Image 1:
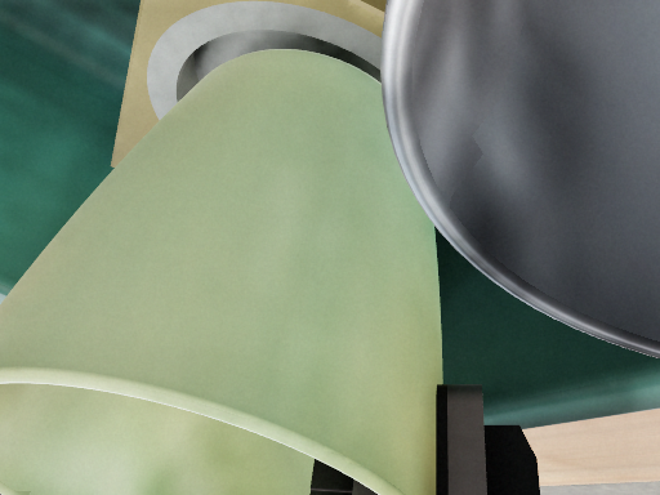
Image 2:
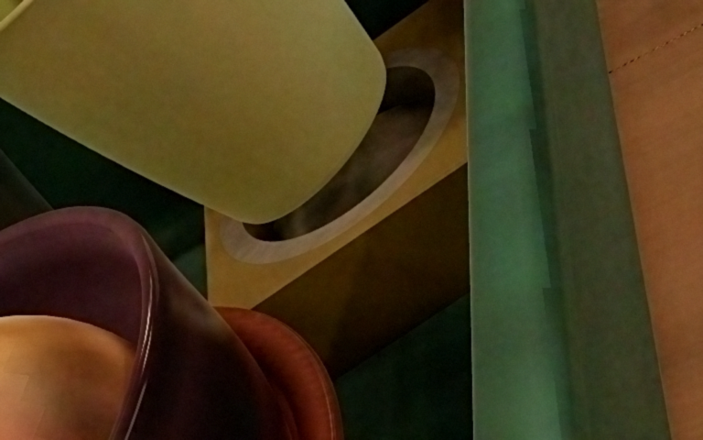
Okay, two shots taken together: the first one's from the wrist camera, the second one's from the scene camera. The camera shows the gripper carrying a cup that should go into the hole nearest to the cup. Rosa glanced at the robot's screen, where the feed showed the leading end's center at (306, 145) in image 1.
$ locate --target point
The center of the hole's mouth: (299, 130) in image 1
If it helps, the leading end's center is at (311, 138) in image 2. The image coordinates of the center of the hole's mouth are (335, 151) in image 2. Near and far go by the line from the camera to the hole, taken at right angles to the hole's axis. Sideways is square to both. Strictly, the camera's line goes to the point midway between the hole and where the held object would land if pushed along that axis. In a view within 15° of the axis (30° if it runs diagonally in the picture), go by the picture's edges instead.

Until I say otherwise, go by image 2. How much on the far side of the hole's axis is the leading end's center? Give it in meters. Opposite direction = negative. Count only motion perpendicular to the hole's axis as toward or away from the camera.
+0.003

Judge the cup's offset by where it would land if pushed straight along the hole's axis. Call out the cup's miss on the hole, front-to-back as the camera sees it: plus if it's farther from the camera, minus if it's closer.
+3 mm

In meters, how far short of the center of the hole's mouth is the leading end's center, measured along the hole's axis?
0.005 m

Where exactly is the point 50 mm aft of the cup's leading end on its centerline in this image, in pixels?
(158, 10)

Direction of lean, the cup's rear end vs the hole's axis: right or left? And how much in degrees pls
left, 8°

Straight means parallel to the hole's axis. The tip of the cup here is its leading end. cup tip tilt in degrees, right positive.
8

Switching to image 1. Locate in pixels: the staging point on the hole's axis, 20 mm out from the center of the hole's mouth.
(274, 200)

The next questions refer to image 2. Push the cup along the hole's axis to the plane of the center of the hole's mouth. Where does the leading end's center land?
(324, 154)

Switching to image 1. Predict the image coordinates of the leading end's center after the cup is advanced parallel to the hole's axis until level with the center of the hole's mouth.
(312, 126)

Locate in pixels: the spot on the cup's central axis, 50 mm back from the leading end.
(242, 333)

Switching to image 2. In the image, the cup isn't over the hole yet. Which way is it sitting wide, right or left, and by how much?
Left, 3 mm

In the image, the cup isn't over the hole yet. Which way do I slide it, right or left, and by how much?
Right, 3 mm

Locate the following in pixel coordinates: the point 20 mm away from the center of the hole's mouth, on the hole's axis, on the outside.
(286, 93)
